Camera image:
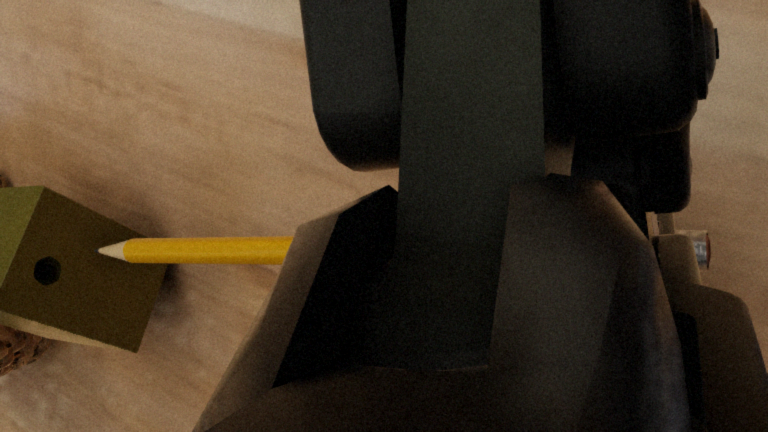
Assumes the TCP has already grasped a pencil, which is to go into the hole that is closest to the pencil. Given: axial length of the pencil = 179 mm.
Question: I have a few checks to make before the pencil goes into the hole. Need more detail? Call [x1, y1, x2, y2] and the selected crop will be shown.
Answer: [20, 160, 180, 320]
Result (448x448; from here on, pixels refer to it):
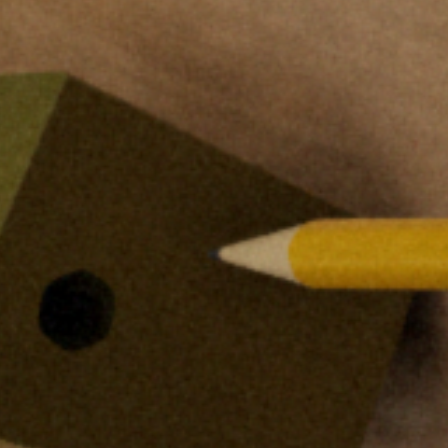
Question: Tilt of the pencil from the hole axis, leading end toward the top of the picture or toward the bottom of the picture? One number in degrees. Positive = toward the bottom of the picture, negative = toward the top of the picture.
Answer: 1
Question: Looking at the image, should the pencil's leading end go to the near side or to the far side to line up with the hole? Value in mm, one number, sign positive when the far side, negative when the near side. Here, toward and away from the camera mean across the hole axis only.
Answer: -9.4
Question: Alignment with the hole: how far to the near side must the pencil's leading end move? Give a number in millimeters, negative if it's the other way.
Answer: 9.4
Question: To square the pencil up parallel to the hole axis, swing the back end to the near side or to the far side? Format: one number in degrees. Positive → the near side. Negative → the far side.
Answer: 3
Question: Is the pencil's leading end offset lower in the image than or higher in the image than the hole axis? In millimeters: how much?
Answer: 7.2 mm higher
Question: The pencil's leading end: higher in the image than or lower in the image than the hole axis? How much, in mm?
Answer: 7.2 mm higher
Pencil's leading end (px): [208, 254]
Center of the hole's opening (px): [77, 310]
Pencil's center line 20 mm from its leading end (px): [327, 254]
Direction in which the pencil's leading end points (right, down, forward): [-0.87, 0.03, 0.49]
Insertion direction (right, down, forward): [-0.84, 0.01, 0.55]
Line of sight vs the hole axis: 30 degrees
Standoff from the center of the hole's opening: 9.4 mm
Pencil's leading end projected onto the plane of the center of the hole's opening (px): [160, 252]
